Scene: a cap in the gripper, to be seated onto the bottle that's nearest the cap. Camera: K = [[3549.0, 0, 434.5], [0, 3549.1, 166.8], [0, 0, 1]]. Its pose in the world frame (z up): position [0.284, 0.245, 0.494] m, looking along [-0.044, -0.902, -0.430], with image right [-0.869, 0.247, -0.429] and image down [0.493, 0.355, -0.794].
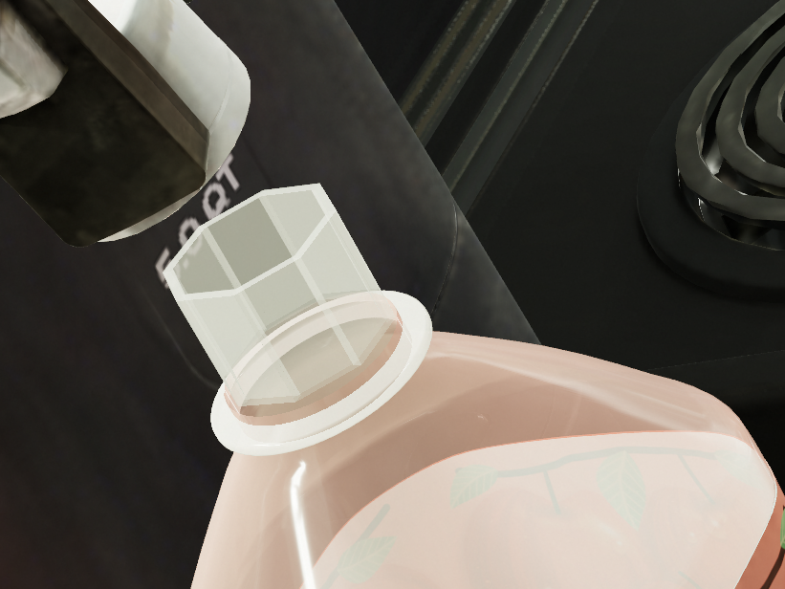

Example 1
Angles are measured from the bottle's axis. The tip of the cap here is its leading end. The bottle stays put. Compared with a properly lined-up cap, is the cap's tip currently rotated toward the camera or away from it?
The tip is rotated 10° away from the camera.

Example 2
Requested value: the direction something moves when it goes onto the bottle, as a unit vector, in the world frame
[0.00, 0.00, -1.00]
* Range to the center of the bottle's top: 45.8 cm
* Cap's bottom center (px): (152, 144)

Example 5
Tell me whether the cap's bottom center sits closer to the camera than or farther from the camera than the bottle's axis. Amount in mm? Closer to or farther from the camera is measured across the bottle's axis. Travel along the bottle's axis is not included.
4.2 mm closer

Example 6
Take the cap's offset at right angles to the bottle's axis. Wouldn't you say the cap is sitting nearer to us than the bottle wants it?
Yes

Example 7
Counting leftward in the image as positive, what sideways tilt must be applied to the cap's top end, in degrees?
-11°

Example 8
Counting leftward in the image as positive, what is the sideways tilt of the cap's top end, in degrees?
11°
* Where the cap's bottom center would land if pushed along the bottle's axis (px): (226, 270)

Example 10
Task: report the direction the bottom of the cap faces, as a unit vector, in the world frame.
[-0.19, -0.18, -0.96]

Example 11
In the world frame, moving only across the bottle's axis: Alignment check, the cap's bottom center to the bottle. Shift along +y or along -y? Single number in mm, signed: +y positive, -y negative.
-4.3
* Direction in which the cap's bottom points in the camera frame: [0.54, 0.61, 0.58]

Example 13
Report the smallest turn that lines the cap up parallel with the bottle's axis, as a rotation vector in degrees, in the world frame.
[10, -11, 0]

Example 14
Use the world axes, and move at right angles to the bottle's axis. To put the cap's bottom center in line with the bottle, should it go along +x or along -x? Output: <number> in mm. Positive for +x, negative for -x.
-4.4
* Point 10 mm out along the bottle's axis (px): (213, 179)
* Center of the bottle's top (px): (249, 241)
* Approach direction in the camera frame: [0.43, 0.79, 0.43]
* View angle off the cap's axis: 58°
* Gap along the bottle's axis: 20.2 mm
